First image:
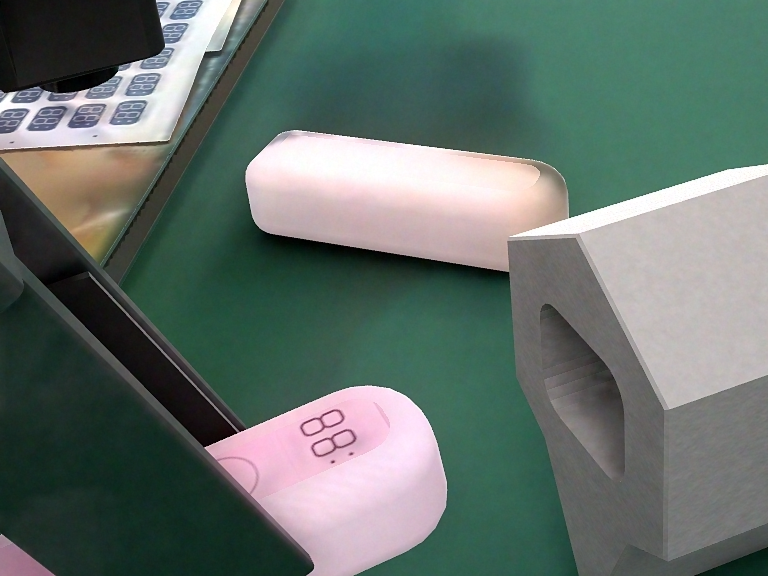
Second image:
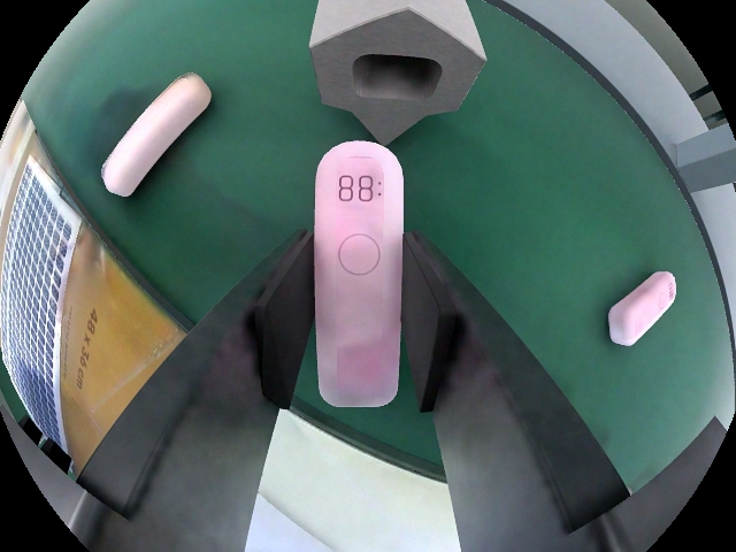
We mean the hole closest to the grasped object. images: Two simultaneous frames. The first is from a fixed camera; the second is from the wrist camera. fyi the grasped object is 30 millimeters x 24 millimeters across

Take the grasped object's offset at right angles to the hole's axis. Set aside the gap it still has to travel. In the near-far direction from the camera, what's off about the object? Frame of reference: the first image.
It's too far from the camera.
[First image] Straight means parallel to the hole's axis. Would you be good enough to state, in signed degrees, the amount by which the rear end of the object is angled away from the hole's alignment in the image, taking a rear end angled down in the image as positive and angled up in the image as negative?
+5°
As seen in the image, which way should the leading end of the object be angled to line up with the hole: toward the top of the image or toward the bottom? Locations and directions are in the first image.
bottom
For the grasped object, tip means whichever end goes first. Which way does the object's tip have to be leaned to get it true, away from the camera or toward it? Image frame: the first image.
Away
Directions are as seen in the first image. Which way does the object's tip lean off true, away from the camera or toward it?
Toward
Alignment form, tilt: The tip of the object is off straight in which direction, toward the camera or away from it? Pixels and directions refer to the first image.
The tip is off straight by 4° toward the camera.
